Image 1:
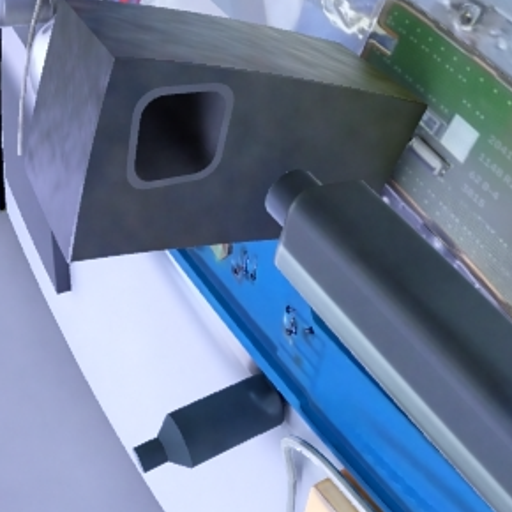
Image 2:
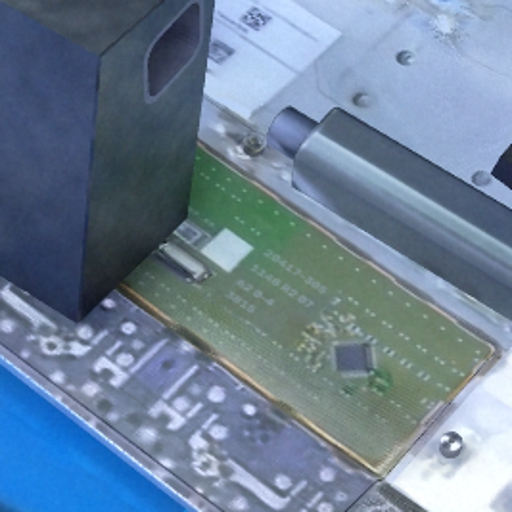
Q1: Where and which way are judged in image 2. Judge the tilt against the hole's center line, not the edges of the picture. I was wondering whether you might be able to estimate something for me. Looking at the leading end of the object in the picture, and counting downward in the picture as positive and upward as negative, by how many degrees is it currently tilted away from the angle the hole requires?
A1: -1.7°

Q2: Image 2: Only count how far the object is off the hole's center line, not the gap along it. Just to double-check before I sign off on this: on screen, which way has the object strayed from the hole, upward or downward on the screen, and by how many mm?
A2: Downward, 3.2 mm

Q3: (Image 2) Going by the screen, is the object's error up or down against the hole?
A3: The error is down on the screen.

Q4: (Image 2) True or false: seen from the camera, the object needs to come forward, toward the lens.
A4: True
